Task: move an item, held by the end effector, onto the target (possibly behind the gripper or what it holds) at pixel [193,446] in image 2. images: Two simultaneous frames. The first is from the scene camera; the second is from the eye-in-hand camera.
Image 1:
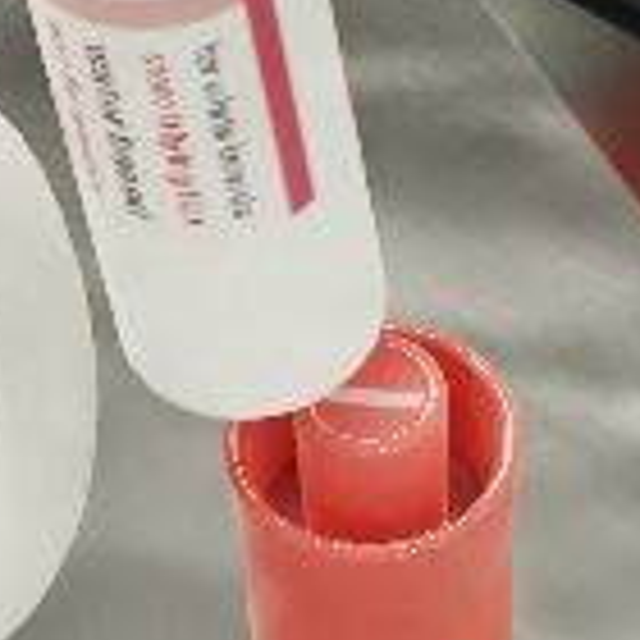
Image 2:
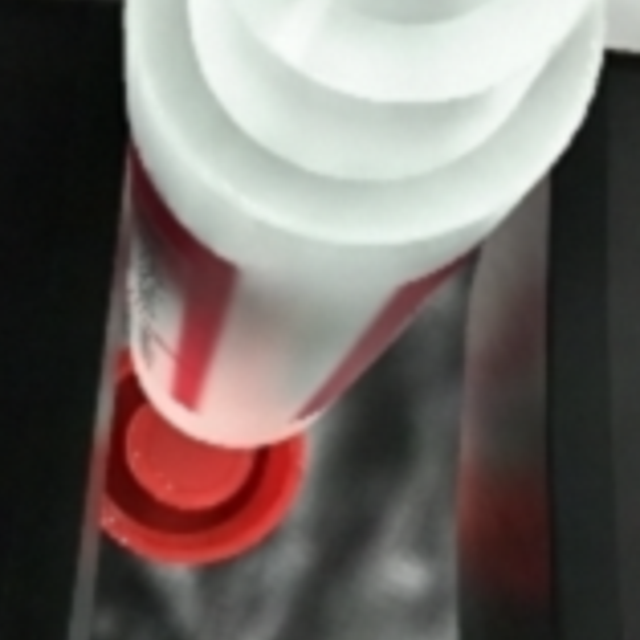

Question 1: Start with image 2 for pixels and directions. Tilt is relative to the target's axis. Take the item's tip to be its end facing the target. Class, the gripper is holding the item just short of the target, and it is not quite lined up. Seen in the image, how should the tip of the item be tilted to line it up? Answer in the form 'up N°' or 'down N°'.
up 5°
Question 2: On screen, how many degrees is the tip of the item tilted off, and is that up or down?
5°, down
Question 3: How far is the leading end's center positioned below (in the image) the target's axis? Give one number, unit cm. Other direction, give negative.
-0.83
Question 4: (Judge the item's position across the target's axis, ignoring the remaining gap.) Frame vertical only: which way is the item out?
Toward the top
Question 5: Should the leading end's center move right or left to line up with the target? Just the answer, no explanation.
Left
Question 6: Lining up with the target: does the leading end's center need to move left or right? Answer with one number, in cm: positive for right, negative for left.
-0.35
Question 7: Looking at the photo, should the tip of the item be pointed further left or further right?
It should be pointed further left.
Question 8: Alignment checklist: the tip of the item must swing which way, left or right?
left
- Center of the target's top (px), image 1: (370,391)
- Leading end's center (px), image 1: (253,312)
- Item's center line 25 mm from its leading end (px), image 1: (196,70)
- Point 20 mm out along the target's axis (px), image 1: (359,192)
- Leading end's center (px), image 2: (240,338)
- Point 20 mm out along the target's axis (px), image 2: (215,447)
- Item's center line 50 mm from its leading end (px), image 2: (284,222)
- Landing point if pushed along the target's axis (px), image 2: (239,338)
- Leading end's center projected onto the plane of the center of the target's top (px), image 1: (254,325)
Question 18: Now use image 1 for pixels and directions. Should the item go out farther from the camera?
No
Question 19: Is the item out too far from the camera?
Yes
